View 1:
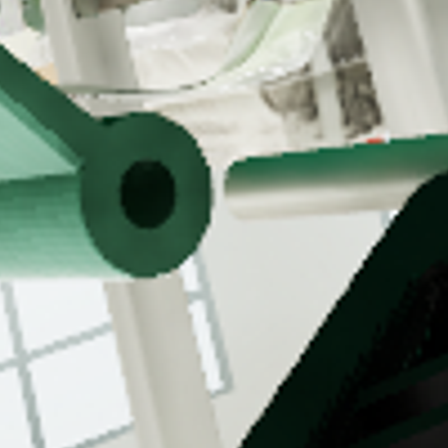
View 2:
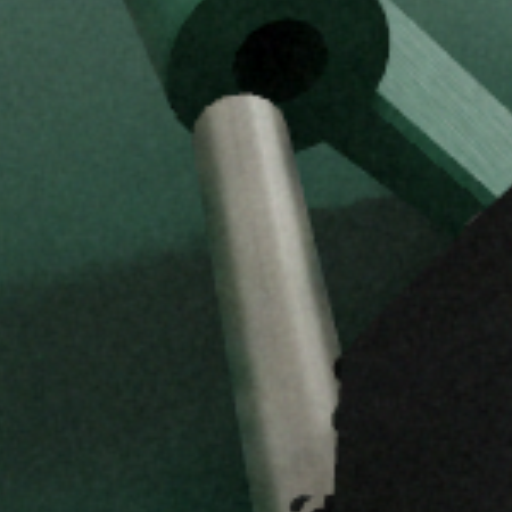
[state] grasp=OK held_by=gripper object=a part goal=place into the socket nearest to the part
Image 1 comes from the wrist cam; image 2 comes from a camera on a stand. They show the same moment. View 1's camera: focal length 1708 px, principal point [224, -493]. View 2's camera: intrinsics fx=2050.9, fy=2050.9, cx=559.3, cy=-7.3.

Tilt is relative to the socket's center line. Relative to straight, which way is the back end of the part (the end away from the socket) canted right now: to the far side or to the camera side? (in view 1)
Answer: Far side

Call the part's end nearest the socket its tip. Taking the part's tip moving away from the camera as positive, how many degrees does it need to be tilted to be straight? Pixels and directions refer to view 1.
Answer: 9°

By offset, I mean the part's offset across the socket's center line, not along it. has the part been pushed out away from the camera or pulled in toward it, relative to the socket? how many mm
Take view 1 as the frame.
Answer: pushed out away from the camera, 5.7 mm

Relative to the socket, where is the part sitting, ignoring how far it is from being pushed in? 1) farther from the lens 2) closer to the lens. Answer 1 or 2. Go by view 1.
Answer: 1

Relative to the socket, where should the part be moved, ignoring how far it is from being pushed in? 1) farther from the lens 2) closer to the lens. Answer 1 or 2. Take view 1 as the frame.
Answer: 2
